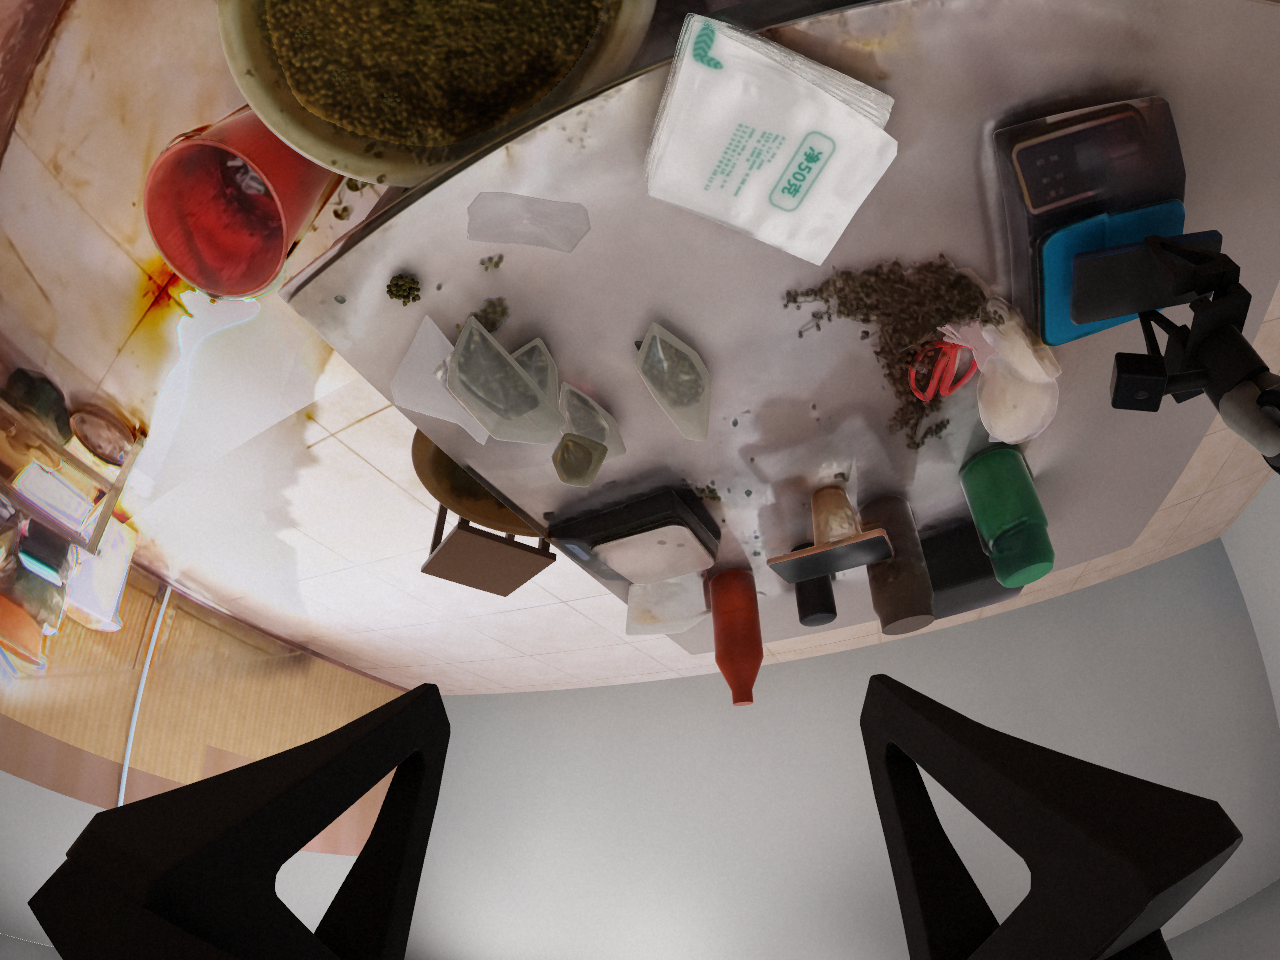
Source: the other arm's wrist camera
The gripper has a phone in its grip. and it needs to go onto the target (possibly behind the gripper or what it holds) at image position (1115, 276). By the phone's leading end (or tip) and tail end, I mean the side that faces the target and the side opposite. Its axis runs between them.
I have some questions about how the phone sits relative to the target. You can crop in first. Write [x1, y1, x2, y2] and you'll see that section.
[930, 80, 1280, 430]
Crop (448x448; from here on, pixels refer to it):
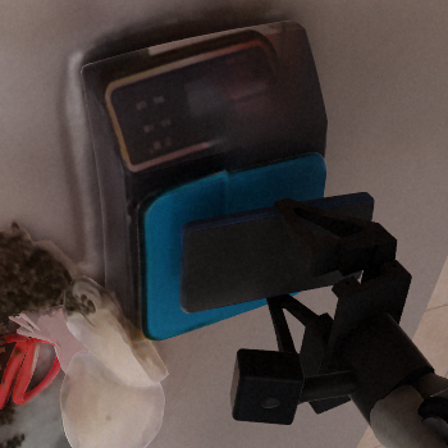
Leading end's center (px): (277, 248)
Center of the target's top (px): (237, 252)
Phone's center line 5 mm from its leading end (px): (280, 252)
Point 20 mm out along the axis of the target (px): (252, 269)
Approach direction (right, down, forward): [-0.01, -0.82, 0.57]
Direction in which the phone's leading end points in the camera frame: [0.13, -0.83, 0.55]
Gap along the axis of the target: 29.2 mm
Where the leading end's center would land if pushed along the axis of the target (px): (254, 222)

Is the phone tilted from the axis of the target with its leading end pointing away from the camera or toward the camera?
Away

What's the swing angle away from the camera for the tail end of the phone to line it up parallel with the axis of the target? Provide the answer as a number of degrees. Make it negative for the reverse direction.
7

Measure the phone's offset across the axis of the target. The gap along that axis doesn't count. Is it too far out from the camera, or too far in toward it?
Too far in toward the camera, 9.3 mm.
